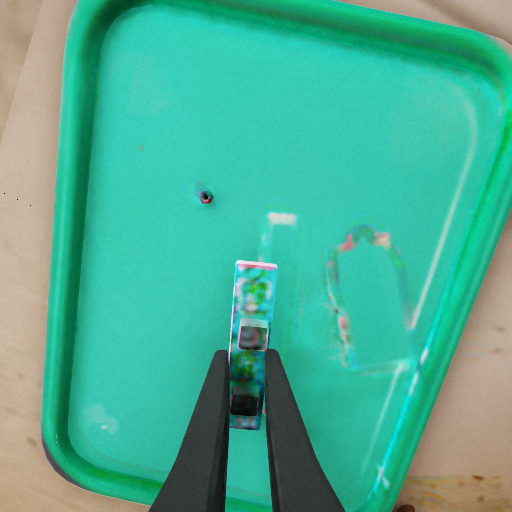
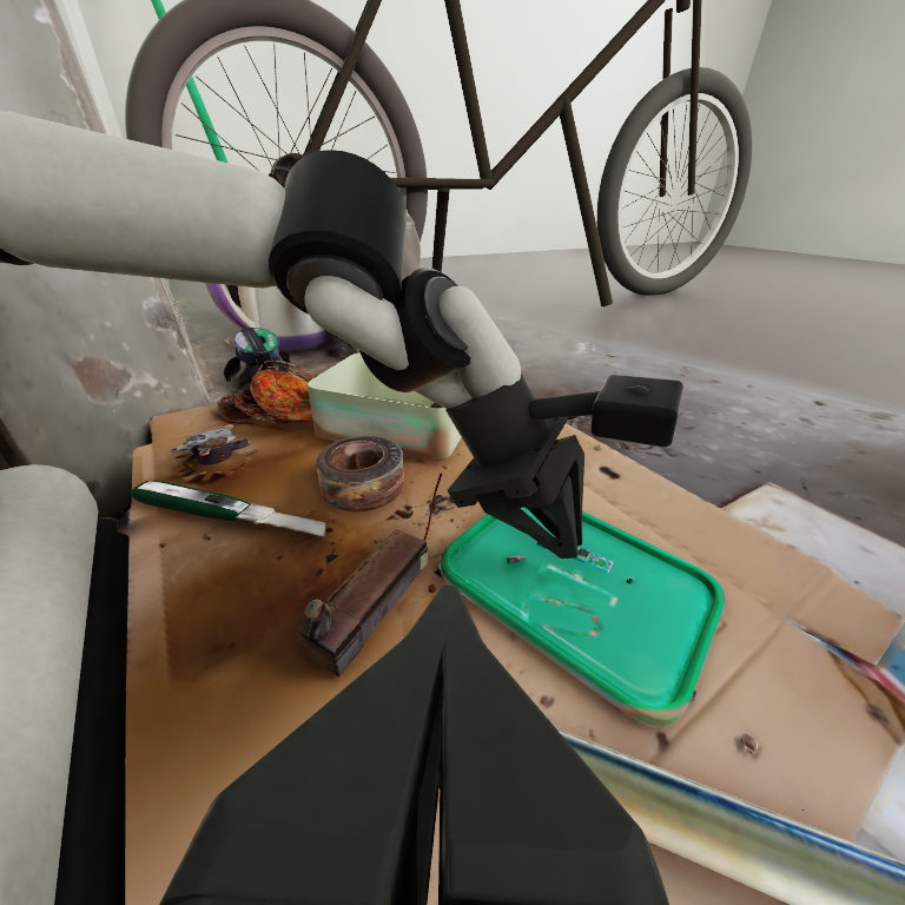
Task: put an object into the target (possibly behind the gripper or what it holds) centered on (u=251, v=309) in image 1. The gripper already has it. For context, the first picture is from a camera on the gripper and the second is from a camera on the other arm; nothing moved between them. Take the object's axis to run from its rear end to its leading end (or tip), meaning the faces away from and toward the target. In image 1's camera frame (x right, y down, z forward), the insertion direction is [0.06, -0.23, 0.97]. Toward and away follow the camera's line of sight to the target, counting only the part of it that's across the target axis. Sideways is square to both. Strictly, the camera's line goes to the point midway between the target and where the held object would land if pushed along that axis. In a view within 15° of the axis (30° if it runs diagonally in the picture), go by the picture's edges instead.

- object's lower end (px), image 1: (249, 350)
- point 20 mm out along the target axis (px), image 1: (246, 335)
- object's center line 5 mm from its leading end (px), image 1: (249, 360)
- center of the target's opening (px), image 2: (577, 571)
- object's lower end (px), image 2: (573, 553)
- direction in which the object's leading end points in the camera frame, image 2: [0.09, 0.82, 0.56]
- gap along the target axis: 0.0171 m
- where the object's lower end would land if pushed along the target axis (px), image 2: (569, 568)
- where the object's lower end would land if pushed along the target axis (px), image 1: (252, 326)

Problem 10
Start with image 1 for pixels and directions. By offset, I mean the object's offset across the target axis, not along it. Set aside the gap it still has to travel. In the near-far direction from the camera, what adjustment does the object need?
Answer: Move it nearer the camera.

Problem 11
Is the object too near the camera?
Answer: No

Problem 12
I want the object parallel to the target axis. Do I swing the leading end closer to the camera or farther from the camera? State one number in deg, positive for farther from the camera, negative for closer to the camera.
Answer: 4.2

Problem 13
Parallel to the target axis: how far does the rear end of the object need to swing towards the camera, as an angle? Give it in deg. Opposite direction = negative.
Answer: 4.2

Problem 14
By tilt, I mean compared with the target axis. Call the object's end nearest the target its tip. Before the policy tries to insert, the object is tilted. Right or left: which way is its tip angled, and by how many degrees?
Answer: Left, 5.4 degrees

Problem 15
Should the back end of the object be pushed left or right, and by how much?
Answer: Left, 5.4°
